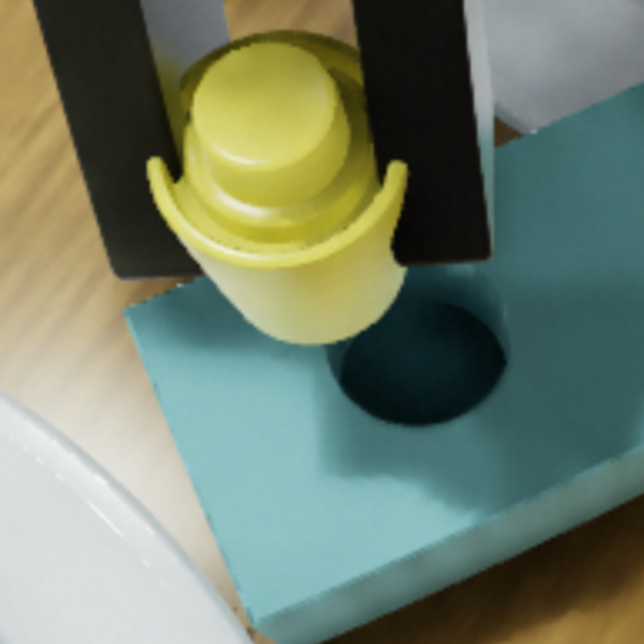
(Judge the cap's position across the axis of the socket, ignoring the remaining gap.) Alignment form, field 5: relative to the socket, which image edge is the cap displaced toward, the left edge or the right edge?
Left edge

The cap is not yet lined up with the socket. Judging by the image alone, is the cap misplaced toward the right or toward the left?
Toward the left
